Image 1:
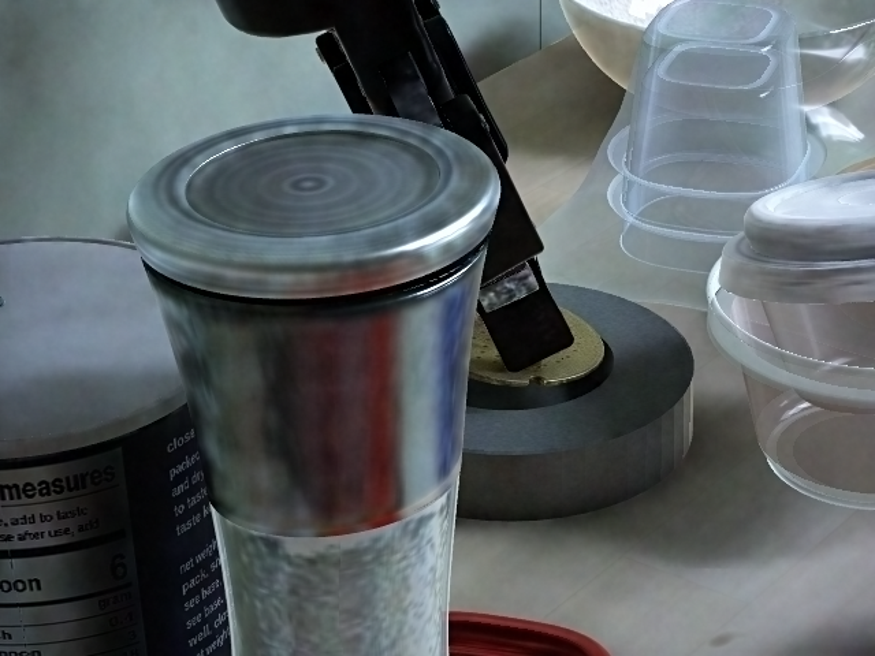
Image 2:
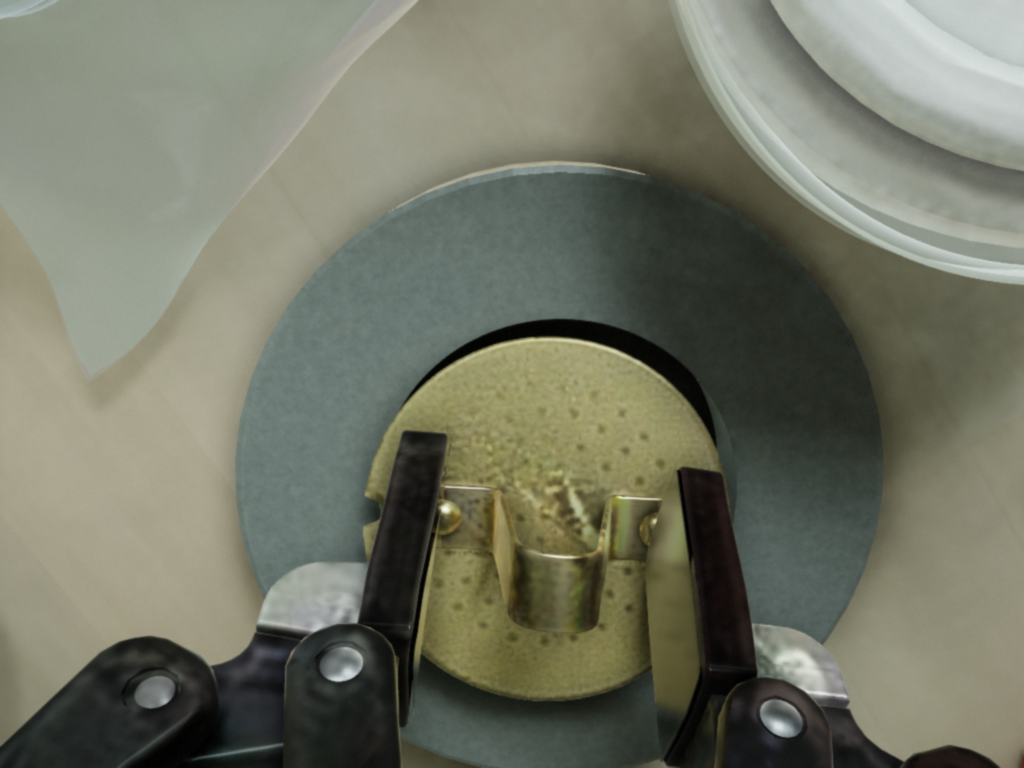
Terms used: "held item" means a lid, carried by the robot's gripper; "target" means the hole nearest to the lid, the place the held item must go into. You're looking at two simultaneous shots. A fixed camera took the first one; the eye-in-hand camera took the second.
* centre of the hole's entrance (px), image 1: [513, 360]
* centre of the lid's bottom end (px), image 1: [505, 342]
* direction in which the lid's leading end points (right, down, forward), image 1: [-0.14, 0.89, 0.44]
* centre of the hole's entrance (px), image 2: [558, 497]
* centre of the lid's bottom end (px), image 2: [547, 519]
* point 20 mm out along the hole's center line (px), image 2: [565, 547]
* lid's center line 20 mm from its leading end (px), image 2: [557, 551]
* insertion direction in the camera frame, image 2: [0.00, -0.25, 0.97]
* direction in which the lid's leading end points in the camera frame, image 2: [-0.03, -0.09, 1.00]
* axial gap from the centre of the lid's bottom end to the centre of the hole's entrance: 6 mm
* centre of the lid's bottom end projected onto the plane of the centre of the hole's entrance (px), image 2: [546, 506]
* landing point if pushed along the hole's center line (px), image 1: [506, 358]

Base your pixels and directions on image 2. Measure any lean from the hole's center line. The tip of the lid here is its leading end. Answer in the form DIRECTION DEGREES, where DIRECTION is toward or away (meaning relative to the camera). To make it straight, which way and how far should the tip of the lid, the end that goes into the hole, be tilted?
toward 9.3

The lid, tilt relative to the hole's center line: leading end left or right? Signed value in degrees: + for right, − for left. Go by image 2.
-3.1

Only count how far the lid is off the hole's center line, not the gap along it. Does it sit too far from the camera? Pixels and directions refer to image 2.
Yes.

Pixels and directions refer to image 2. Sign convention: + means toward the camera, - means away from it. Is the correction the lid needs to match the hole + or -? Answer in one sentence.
The correction is +.

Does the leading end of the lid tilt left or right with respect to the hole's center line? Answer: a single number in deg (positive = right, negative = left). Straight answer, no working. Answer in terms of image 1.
-9.7
